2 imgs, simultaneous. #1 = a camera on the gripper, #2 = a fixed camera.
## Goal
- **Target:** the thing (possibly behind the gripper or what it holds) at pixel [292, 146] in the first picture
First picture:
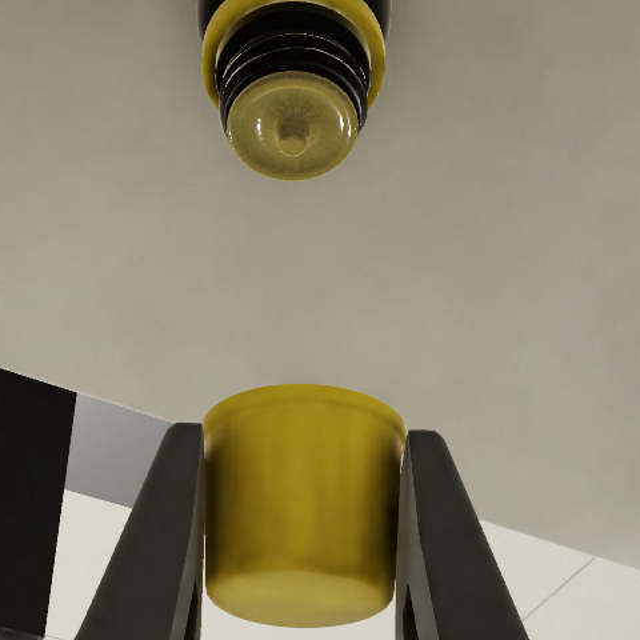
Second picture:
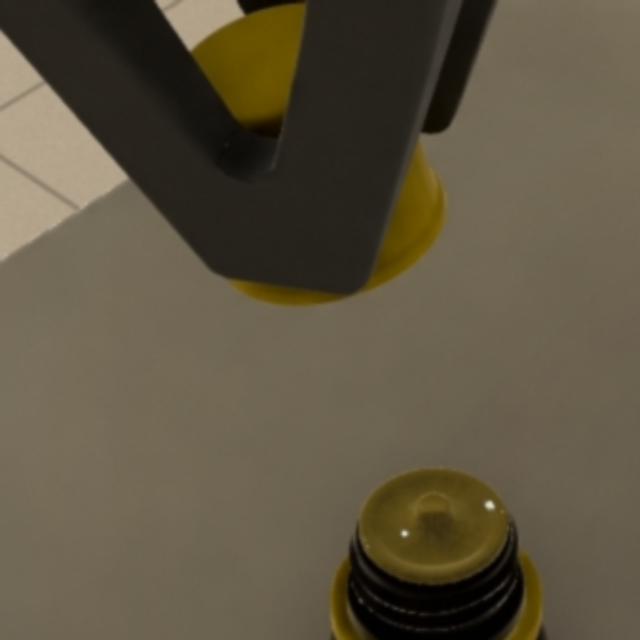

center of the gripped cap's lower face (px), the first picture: (303, 431)
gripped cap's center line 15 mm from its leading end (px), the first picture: (300, 563)
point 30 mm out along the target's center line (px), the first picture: (290, 329)
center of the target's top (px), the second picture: (432, 503)
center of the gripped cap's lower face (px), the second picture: (333, 230)
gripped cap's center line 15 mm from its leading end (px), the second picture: (286, 97)
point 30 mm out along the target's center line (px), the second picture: (424, 292)
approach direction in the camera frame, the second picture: [-0.06, 0.65, 0.75]
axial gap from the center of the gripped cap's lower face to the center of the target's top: 37.0 mm
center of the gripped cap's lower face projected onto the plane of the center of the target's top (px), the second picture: (352, 497)
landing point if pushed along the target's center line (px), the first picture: (304, 200)

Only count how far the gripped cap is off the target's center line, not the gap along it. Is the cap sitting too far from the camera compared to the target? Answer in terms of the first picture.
Yes

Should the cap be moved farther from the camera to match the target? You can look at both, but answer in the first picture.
No

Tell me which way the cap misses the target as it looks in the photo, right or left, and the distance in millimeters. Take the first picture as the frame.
Right, 1.5 millimeters

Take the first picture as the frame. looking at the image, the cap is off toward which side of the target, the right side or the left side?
the right side

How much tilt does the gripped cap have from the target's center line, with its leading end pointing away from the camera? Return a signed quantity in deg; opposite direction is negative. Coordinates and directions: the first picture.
-14

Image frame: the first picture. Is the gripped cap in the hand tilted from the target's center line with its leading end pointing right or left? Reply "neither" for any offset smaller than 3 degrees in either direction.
neither
